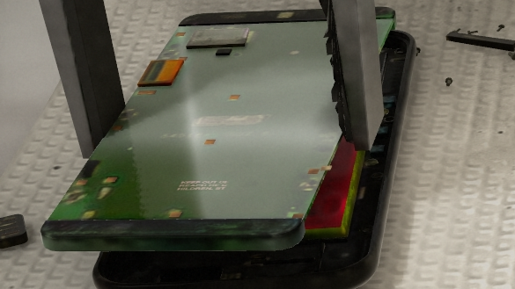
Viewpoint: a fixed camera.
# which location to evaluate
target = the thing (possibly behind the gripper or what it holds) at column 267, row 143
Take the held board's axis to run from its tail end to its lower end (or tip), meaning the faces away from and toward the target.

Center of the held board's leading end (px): x=235, y=124
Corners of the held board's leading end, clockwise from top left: x=187, y=25, x=400, y=18, x=297, y=251, x=36, y=252
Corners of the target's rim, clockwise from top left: x=189, y=45, x=413, y=26, x=369, y=270, x=88, y=287
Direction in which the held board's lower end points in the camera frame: [0.14, 0.89, 0.43]
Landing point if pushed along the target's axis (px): x=243, y=164
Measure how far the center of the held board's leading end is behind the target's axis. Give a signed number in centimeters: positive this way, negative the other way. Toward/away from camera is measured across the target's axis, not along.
-0.98
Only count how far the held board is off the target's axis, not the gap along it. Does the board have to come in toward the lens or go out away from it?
out
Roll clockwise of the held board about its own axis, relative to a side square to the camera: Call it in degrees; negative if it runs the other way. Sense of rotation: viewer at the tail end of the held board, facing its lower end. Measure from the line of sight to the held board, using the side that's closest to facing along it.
18.3
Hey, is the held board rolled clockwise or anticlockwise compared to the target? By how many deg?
Clockwise, 5.3°
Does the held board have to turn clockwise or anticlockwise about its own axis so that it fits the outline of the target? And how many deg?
Anticlockwise, 5.3°
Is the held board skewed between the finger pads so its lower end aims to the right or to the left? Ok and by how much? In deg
Left, 0.7°
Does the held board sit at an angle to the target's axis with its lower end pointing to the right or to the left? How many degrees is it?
Left, 1.0°
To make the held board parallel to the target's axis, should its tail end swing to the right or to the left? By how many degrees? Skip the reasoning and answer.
Left, 1.0°
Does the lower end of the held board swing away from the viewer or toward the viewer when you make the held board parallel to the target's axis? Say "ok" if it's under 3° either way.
ok
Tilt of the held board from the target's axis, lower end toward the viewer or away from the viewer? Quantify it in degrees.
Toward, 0.8°
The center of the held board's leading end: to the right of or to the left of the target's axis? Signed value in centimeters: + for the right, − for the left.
-0.74
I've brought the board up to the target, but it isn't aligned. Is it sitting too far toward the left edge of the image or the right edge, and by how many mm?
The left edge, 7.4 mm
